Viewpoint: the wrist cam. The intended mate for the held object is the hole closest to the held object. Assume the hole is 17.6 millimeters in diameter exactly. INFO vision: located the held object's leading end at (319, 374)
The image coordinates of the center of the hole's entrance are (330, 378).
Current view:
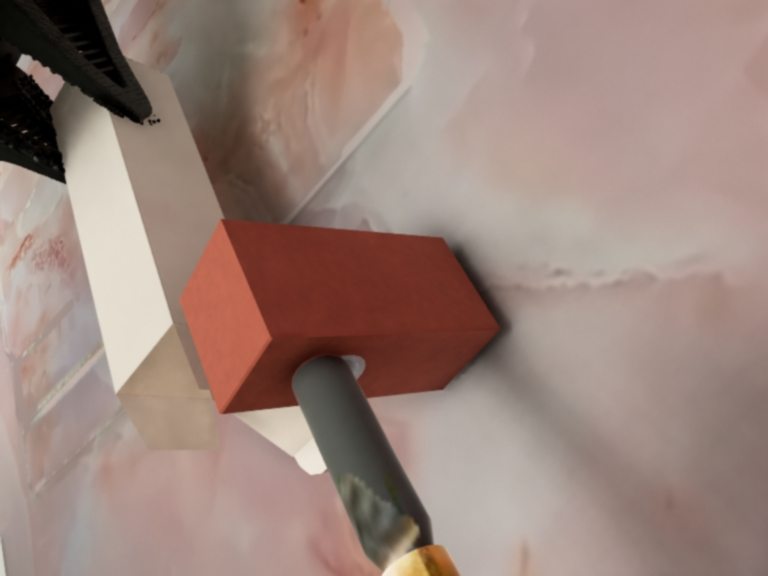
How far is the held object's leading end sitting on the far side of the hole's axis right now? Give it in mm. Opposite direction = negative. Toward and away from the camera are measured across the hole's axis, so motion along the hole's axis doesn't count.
-10.1
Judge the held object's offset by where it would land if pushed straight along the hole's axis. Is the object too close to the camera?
Yes.
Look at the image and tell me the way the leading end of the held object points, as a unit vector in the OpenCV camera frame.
[-0.40, -0.62, 0.67]
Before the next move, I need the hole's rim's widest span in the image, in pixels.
62
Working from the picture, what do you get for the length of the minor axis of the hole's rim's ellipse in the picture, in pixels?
27
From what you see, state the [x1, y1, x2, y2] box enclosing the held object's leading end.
[290, 352, 346, 395]
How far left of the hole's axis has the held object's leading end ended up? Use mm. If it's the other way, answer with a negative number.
2.3
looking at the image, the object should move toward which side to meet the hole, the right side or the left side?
the right side
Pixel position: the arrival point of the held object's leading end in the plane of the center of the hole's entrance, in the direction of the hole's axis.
(315, 367)
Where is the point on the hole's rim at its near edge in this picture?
(324, 365)
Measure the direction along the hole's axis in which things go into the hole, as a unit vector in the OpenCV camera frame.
[-0.41, -0.76, 0.50]
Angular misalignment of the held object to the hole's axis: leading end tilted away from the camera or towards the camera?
Away
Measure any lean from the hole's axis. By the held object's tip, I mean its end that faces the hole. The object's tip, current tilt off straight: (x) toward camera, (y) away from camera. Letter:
y
